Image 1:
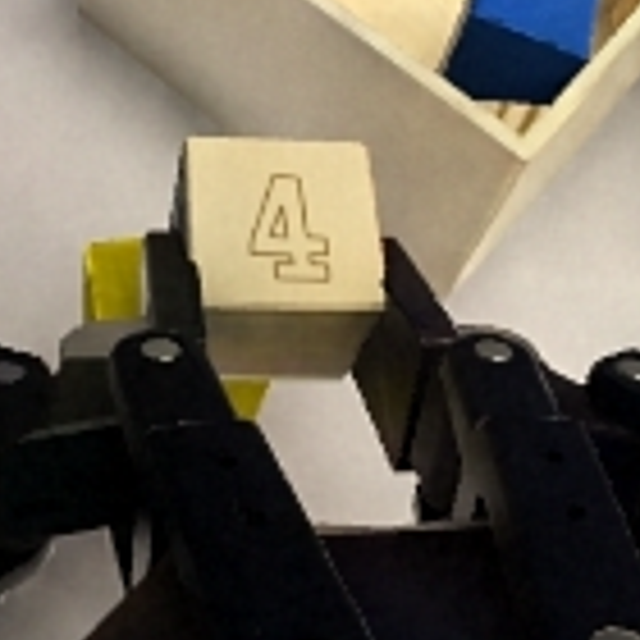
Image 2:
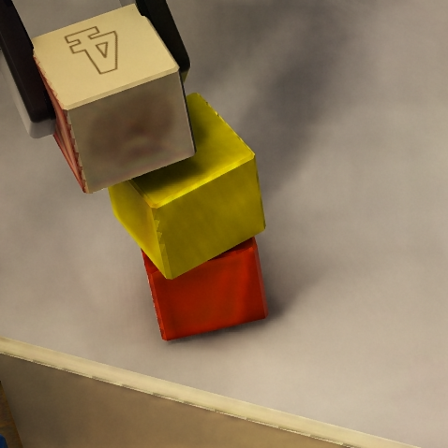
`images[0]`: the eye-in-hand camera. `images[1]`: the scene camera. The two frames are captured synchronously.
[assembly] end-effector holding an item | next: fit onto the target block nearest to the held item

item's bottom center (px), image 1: x=254, y=303
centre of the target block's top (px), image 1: x=180, y=304
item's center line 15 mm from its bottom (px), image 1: x=269, y=261
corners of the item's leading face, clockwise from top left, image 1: x=167, y=226, x=329, y=229, x=346, y=383, x=171, y=383
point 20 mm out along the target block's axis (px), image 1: x=192, y=245
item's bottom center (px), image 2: x=122, y=141
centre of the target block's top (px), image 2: x=175, y=146
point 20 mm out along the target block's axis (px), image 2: x=163, y=88
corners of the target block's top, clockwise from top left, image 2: x=93, y=139, x=196, y=88, x=258, y=154, x=152, y=208
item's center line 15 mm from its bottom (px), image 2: x=111, y=95
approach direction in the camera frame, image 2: [0.08, 0.68, 0.73]
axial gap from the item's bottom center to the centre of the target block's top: 5.6 mm
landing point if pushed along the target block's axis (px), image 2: x=125, y=157
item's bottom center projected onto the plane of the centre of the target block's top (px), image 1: x=249, y=318
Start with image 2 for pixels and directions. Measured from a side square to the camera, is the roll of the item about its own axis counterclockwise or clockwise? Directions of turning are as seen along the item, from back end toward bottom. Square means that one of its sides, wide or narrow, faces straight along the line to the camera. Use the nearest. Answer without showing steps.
counterclockwise
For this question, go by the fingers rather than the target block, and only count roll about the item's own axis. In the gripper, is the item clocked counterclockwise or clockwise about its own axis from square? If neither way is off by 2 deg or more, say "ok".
ok
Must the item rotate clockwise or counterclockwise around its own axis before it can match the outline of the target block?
counterclockwise
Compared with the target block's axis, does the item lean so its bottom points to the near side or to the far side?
near side
